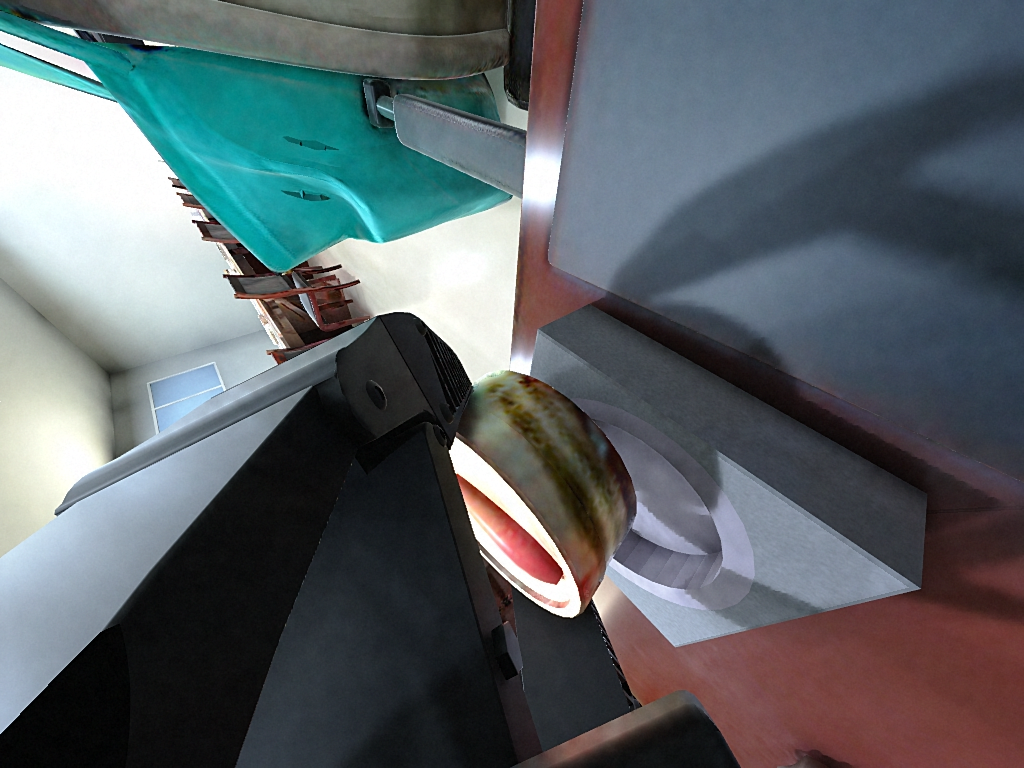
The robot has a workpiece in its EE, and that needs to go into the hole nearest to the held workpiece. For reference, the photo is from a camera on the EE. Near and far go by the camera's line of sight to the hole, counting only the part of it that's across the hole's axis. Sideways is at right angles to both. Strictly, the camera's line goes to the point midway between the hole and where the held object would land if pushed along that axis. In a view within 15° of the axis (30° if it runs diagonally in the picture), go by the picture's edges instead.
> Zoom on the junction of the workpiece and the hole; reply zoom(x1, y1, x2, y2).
zoom(390, 230, 900, 740)
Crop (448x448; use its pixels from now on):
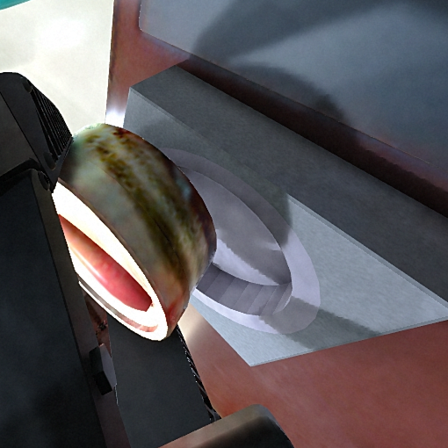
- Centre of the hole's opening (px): [195, 238]
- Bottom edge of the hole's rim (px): [267, 315]
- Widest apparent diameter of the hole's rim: 196 px
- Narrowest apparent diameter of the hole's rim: 96 px
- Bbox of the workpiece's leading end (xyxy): [73, 121, 217, 268]
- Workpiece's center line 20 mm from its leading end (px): [102, 229]
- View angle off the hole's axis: 58 degrees
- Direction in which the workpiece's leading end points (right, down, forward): [0.67, -0.50, 0.55]
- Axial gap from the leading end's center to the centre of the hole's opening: 16.3 mm
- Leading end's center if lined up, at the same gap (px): [174, 262]
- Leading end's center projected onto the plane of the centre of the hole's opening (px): [156, 179]

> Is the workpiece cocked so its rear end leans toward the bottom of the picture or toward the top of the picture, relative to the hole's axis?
Down
